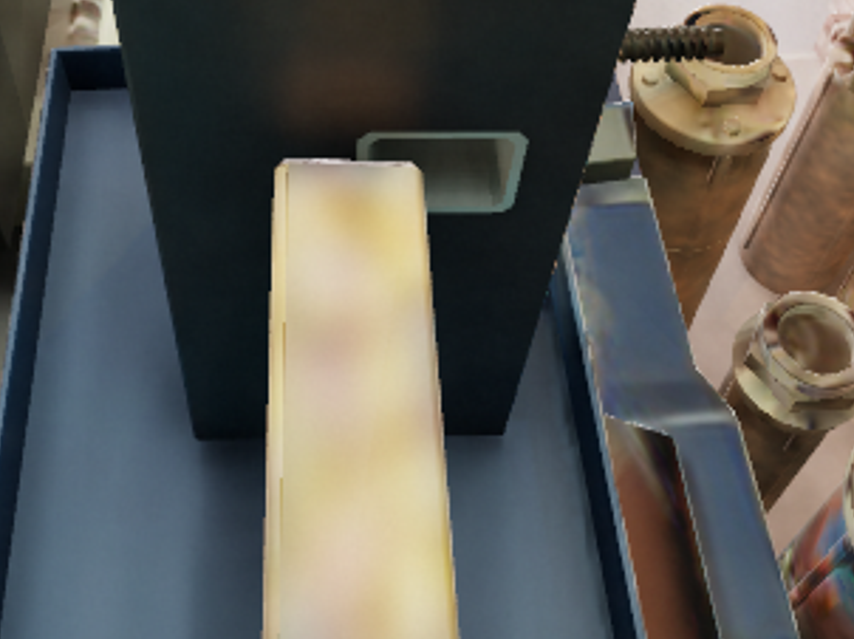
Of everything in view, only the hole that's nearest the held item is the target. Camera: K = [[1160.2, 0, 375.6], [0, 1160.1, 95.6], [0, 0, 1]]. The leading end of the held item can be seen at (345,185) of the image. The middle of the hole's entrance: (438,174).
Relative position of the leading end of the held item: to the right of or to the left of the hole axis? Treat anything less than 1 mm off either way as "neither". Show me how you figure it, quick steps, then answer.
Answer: Leading end at (345,185), hole at (438,174)
Gap along the axis ≈ 7.0 mm
Pushed straight in, it lands at (344,134)
Its miss has a component of 91.9 px left
Scale that way ≈ 8.57 px/mm
Offset = 91.9 / 8.57 = 10.7 mm
Answer: left
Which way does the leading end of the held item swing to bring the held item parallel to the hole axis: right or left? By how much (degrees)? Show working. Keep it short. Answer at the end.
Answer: Leading end at (345,185)
30 mm back along its center line: (349,460)
If it were straight, that would be at (351,447)
The difference has a component of 3.3 px left
At about 10.55 px/mm, that's 3.3 / 10.55 = 0.3 mm
Its back end leans asin(0.3 / 30) = 1° that way, so its leading end points right
Answer: left, 1 degree
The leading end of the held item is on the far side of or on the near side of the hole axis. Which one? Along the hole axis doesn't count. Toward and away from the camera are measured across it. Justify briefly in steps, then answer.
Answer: Leading end at (345,185), hole at (438,174)
Gap along the axis ≈ 7.0 mm
Pushed straight in, it lands at (344,134)
Its miss has a component of 44.8 px to the near side
Scale that way ≈ 5.12 px/mm
Offset = 44.8 / 5.12 = 8.8 mm
Answer: near side
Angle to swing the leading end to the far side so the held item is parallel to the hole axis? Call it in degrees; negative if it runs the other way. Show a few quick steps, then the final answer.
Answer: If it were straight, the held item would be seen about 55° from end-on
It's seen about 61° from end-on
Its back end leans 61 - 55 = 6° to the far side, so its leading end points to the near side
Answer: +6
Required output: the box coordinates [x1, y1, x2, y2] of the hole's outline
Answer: [365, 138, 517, 208]
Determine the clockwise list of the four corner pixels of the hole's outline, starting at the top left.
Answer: (369,138), (517,138), (501,207), (365,208)
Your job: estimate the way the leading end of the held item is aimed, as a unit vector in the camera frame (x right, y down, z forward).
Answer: [-0.03, -0.84, 0.54]
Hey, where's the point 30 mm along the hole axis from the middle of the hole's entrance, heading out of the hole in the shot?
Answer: (458,410)
